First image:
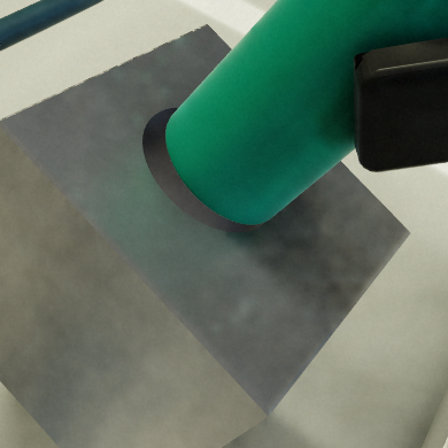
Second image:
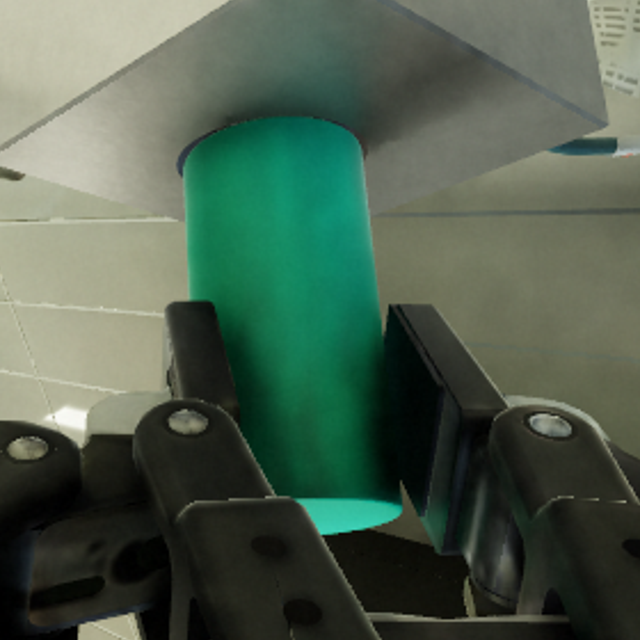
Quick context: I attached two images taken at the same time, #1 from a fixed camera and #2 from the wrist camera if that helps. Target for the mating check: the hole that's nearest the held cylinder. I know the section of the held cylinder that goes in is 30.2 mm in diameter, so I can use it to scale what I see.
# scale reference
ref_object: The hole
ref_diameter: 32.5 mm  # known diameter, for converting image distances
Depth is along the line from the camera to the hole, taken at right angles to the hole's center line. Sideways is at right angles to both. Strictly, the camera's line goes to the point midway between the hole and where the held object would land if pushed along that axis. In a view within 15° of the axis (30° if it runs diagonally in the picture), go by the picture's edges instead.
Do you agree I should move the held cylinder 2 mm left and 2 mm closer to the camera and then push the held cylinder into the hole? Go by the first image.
Not yet. Tilt the held cylinder's tail end 4° left and 3° closer to the camera, pivoting on its leading end. Then make that move, and guide it straight in.
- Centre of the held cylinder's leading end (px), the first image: (222, 165)
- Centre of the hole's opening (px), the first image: (210, 167)
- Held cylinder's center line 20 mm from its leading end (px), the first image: (284, 106)
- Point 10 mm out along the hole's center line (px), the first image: (236, 137)
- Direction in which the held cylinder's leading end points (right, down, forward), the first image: [-0.55, 0.51, 0.67]
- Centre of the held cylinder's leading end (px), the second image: (271, 161)
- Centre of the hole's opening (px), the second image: (271, 160)
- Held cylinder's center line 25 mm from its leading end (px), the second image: (283, 296)
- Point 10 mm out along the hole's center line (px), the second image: (275, 213)
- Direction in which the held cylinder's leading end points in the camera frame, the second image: [-0.02, -0.93, 0.37]
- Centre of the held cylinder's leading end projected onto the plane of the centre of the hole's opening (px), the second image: (270, 154)
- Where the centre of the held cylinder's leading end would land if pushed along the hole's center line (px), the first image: (219, 169)
